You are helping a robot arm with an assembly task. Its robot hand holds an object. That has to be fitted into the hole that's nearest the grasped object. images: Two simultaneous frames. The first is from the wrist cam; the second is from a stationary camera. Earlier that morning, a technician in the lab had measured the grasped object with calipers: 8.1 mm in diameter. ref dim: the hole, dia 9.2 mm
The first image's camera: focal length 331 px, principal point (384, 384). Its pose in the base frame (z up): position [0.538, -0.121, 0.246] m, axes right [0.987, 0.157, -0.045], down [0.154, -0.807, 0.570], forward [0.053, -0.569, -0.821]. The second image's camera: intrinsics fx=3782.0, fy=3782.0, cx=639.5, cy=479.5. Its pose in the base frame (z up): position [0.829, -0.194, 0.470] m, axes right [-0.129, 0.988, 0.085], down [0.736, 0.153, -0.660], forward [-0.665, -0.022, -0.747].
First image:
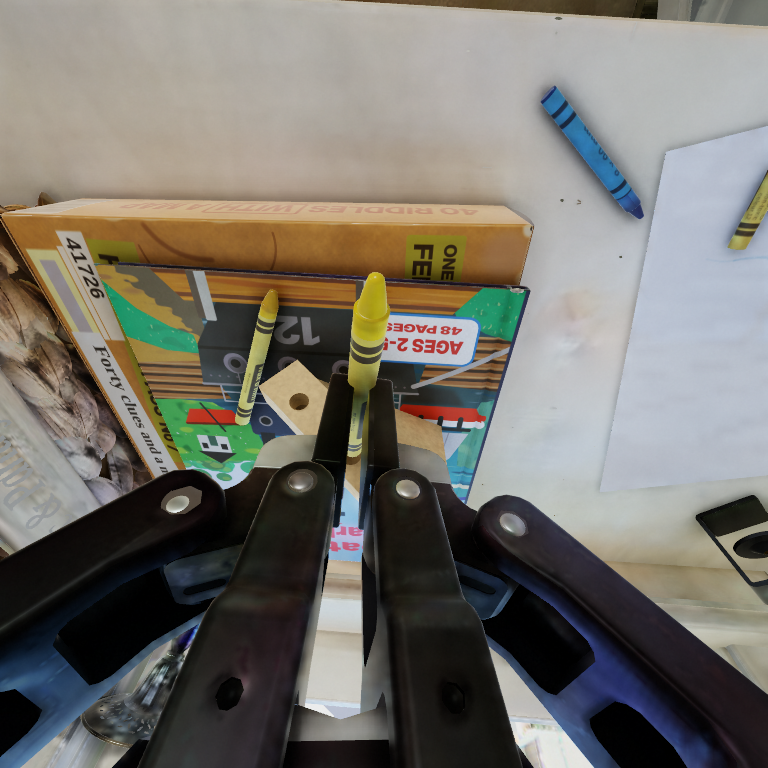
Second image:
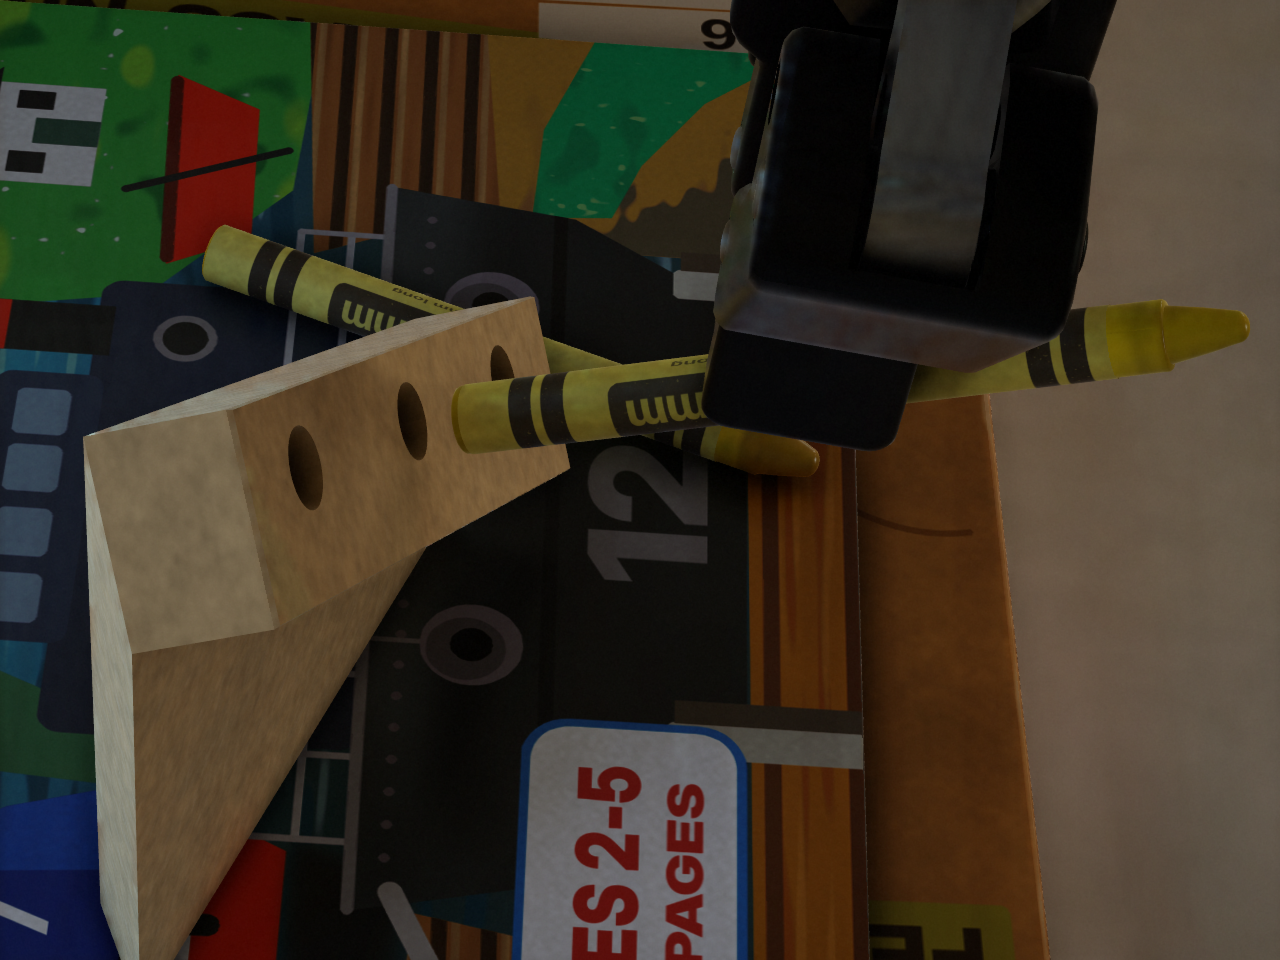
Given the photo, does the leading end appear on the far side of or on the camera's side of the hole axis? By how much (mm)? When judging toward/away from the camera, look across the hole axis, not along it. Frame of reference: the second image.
far side, 0.1 mm
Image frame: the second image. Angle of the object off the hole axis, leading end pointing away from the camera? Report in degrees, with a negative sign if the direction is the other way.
+2
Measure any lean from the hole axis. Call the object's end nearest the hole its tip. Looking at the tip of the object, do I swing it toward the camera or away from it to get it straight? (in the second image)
Toward
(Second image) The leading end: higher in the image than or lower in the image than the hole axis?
lower
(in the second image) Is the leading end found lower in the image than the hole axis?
yes
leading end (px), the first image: (352, 448)
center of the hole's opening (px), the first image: (350, 454)
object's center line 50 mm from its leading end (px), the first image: (361, 386)
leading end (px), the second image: (462, 420)
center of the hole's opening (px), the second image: (412, 421)
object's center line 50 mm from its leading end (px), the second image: (881, 369)
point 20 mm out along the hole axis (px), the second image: (575, 390)
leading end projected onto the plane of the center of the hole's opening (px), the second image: (414, 429)
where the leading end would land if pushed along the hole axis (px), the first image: (352, 453)
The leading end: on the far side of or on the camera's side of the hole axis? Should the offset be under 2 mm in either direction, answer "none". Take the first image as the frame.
none
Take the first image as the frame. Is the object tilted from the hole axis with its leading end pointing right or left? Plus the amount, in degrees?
left, 4°
